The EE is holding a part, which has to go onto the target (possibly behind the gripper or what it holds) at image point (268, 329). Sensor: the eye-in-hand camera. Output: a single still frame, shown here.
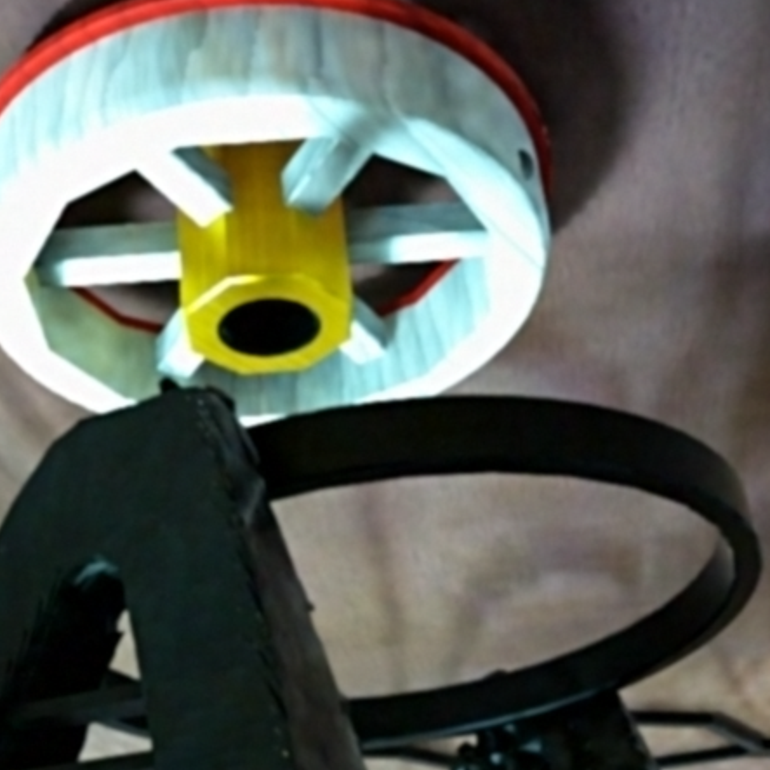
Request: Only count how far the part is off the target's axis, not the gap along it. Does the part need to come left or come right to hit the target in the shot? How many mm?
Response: Left, 10 mm
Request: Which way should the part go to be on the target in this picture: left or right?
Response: left
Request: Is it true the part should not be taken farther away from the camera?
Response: No
